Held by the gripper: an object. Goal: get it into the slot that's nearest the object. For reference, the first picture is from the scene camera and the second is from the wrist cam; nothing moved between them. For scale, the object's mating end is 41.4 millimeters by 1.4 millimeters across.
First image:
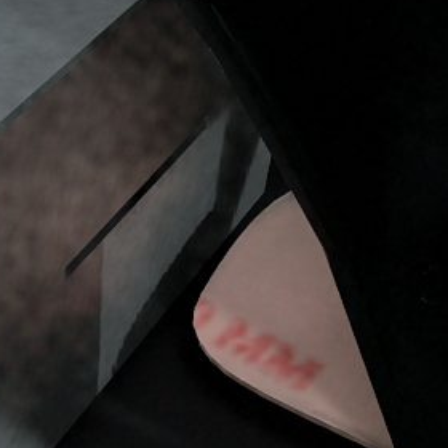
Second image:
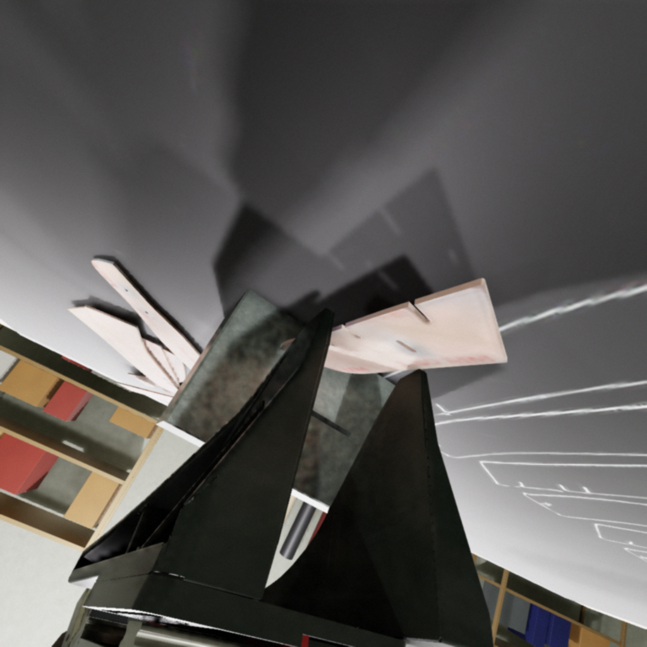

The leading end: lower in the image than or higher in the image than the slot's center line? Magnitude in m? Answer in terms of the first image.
Lower, 0.005 m
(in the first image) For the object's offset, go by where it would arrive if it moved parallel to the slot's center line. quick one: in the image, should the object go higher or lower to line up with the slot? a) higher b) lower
a
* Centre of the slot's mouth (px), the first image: [140, 193]
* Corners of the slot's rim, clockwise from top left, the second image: [277, 388], [351, 433], [349, 437], [274, 393]
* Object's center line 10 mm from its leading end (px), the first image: [285, 280]
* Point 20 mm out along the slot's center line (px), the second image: [334, 411]
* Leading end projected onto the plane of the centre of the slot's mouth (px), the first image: [172, 239]
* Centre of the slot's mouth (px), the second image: [314, 413]
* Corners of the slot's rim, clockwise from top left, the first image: [208, 115], [206, 128], [64, 281], [64, 268]
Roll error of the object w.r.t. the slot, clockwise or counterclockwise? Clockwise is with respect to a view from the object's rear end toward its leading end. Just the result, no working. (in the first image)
Counterclockwise
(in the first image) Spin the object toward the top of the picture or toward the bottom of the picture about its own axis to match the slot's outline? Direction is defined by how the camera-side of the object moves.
Up
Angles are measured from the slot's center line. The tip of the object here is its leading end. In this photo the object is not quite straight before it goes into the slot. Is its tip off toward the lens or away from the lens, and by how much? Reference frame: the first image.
Away from the lens, 4°
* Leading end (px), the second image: [314, 361]
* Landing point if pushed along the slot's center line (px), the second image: [306, 364]
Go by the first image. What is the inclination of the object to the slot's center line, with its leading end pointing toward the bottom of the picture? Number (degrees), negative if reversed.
1
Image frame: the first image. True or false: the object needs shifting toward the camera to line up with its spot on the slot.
True
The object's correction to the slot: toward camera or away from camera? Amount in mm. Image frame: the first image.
Toward camera, 23 mm.
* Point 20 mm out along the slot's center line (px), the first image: [273, 240]
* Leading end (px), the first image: [225, 258]
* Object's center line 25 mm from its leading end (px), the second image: [340, 355]
